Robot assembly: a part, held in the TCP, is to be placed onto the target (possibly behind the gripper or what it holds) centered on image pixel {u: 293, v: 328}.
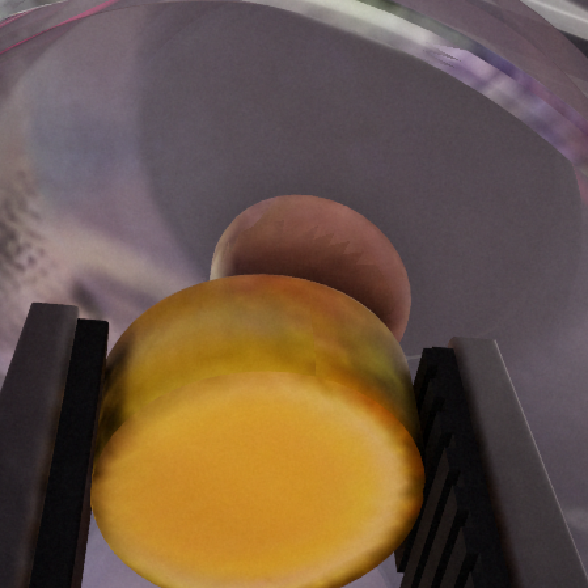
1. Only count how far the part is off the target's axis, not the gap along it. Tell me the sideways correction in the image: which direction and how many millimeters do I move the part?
Right, 0.8 mm
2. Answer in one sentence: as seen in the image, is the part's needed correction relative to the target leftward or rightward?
Its needed correction is rightward.
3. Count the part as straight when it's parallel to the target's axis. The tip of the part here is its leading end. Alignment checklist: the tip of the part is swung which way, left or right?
left
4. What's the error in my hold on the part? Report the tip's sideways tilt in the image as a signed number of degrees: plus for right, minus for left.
-18°
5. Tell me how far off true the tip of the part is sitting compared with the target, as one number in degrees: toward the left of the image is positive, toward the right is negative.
18°
